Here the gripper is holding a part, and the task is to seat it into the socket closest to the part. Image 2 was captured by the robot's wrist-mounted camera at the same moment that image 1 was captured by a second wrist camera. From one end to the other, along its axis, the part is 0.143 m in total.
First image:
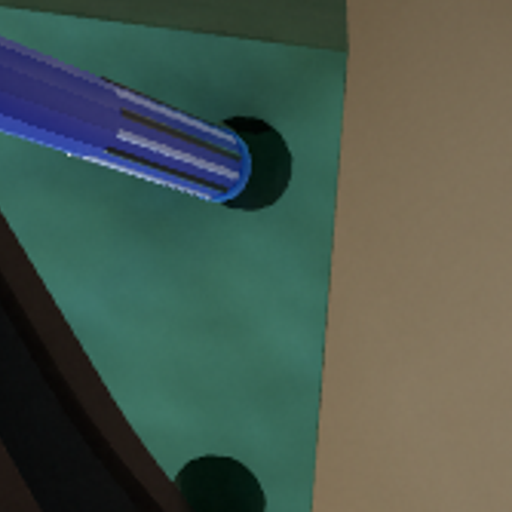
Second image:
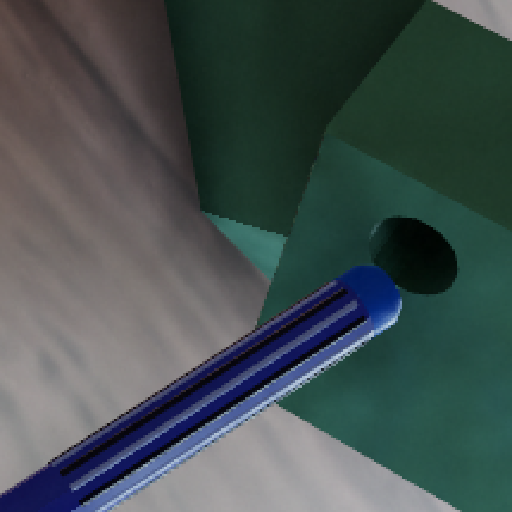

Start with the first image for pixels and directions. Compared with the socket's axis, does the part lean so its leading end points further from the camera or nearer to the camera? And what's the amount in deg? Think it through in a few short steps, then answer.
Leading end at (222,166)
50 mm back along its center line: (24,93)
If it were straight, that would be at (193,421)
The difference has a component of 257.3 px nearer to the camera
At about 12.98 px/mm, that's 257.3 / 12.98 = 19.8 mm
Its back end leans asin(19.8 / 50) = 23° that way, so its leading end points further from the camera
Answer: Further, 23°
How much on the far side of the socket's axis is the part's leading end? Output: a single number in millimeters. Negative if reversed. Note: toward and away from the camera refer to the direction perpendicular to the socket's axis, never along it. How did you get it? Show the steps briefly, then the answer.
The first image: leading end at (222,166), socket at (244,163)
The second image: leading end at (386,287), socket at (412,256)
Let g be the gap along the axis, d the offset away from the first image's camera, and s the offset to the right in the first image
s ≈ -2.1 mm
In the first image it looks 0.5 mm out along the axis: 0.36 g + 0.93 d + 0.01 s = 0.5
In the second image it looks 3.9 mm out along the axis: 0.7 g - 0.08 d - 0.7 s = 3.9
Solving: g = 3.4 mm, d = -0.8 mm
Answer: -0.8
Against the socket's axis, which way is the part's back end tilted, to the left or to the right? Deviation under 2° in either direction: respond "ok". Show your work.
Leading end at (222,166)
50 mm back along its center line: (24,93)
If it were straight, that would be at (193,421)
The difference has a component of 205.1 px to the left
At about 13.18 px/mm, that's 205.1 / 13.18 = 15.6 mm
Its back end leans asin(15.6 / 50) = 18° that way, so its leading end points to the right
Answer: Left
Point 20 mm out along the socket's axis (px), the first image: (237,248)
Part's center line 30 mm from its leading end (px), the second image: (130,453)
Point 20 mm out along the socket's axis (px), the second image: (324,385)
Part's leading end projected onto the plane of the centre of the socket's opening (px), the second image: (400,266)
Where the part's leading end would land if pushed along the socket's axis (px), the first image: (223,153)
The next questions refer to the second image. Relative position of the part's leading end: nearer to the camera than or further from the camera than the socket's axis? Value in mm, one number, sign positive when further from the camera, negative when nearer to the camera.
2.2
